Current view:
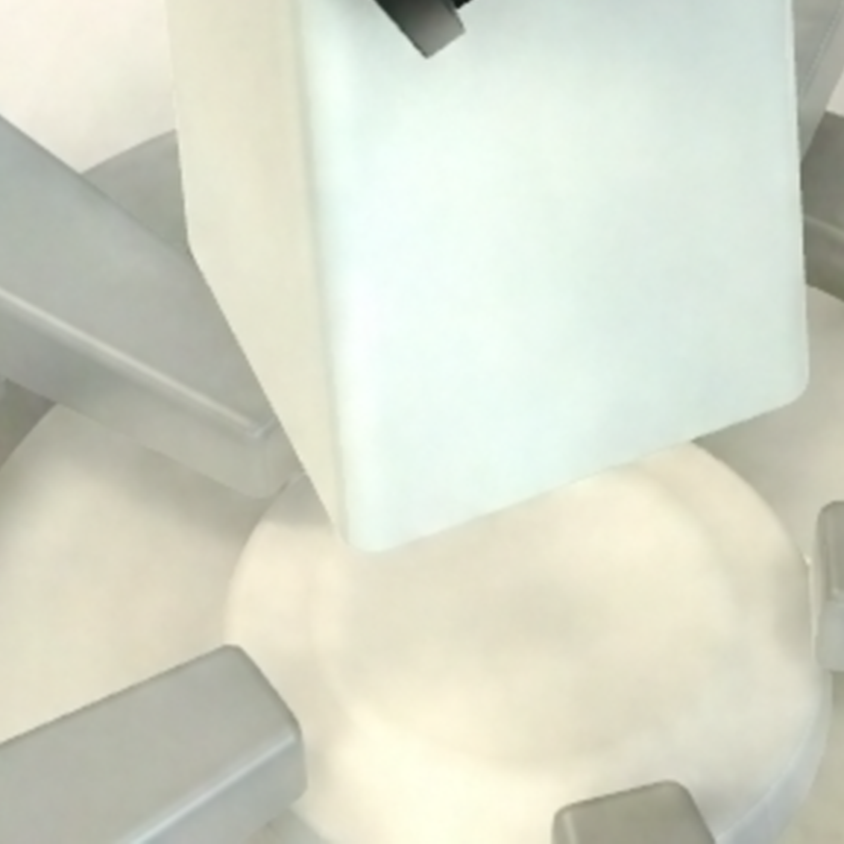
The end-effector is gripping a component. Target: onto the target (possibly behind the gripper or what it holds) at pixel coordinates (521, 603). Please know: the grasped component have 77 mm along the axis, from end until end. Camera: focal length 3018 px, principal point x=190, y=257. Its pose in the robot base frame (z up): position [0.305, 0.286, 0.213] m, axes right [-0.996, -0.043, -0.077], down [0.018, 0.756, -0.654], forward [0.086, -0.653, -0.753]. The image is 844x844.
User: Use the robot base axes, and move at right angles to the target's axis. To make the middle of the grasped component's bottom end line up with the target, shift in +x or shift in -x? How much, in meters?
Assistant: 0.0026 m -x
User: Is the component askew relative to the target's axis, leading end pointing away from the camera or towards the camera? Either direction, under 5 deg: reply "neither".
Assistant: neither
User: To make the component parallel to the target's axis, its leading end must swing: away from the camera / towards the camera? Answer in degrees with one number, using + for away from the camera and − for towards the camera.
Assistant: 3
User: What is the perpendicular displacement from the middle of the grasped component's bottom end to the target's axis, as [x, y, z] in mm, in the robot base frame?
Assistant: [-2.6, -2.1, 0.0]
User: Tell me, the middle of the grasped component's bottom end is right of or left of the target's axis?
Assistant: left
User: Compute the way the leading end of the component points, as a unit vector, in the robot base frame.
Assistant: [-0.05, 0.05, -1.00]
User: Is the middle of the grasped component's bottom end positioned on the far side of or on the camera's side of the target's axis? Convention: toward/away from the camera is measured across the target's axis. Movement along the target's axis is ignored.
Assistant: camera's side
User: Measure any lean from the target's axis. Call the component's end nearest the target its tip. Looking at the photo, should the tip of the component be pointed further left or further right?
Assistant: It should be pointed further left.
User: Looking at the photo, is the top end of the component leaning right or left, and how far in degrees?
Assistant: Left, 3°
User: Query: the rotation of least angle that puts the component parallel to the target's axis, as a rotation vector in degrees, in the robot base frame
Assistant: [-3, -3, 0]
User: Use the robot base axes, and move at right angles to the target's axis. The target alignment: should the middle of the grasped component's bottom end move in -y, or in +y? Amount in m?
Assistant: 0.0021 m -y
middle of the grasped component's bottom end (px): x=487, y=312
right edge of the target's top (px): x=749, y=607
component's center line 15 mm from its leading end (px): x=475, y=157
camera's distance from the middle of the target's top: 24.2 cm
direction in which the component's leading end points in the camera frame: [0.12, 0.69, 0.71]
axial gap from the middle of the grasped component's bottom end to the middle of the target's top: 0.0386 m
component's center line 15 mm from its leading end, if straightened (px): x=486, y=165
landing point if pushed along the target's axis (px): x=488, y=625
